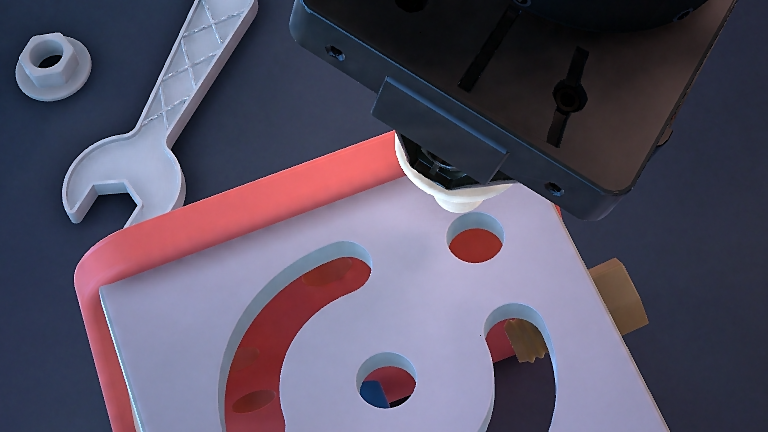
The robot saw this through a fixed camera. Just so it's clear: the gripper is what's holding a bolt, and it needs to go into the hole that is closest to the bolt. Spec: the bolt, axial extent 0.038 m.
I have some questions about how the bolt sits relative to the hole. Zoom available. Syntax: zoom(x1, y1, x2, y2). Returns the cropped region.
zoom(400, 120, 550, 270)
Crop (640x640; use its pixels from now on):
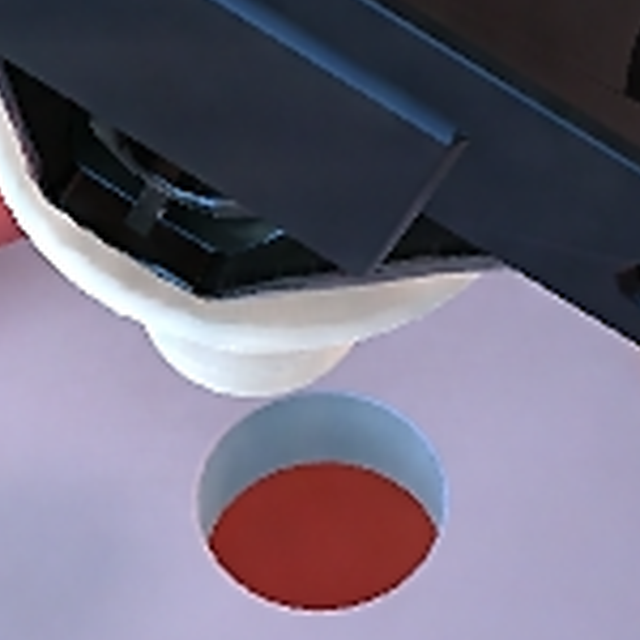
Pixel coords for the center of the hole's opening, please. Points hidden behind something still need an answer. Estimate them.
[320, 500]
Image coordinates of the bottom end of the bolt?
[250, 312]
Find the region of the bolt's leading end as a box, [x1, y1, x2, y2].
[144, 219, 356, 406]
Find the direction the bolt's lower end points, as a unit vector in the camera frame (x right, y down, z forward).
[0.00, 0.46, 0.89]
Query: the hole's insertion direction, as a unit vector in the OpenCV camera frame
[0.09, 0.48, 0.87]
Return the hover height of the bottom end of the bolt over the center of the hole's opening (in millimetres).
18.2 mm
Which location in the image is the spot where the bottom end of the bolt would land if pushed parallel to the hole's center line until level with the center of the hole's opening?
[262, 455]
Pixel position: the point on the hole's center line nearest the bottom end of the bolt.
[311, 358]
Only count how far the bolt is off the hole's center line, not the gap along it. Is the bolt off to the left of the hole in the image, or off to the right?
It's off to the left.
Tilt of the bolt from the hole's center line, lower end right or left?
Left
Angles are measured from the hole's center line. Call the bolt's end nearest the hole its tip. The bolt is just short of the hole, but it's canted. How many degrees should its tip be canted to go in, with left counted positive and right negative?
-4.7°
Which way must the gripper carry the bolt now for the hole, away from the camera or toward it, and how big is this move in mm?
Toward the camera, 3.5 mm.
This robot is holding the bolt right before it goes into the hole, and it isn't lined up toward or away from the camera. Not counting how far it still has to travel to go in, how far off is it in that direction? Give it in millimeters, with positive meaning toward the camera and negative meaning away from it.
-3.5 mm
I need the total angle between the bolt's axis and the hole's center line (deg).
5.1°
